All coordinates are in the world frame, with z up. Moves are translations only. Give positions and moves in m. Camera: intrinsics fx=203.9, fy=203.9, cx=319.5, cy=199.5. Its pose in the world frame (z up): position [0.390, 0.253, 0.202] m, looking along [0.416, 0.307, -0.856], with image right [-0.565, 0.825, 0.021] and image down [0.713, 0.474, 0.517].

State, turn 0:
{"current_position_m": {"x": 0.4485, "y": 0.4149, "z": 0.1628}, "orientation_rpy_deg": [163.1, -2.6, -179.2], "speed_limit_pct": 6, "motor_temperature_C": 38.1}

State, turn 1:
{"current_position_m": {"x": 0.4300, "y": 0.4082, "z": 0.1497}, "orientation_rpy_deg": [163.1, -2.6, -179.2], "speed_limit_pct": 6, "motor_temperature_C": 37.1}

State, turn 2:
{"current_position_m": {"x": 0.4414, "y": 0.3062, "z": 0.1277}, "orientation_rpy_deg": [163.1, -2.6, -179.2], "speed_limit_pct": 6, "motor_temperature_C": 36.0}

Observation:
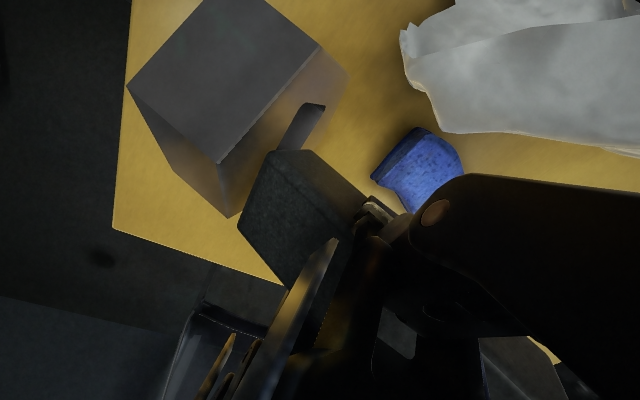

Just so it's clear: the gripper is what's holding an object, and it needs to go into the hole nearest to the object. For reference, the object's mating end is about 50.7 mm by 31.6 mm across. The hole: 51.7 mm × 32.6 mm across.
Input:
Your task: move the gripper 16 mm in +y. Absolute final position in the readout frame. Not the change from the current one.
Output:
{"x": 0.4414, "y": 0.3222, "z": 0.1277}
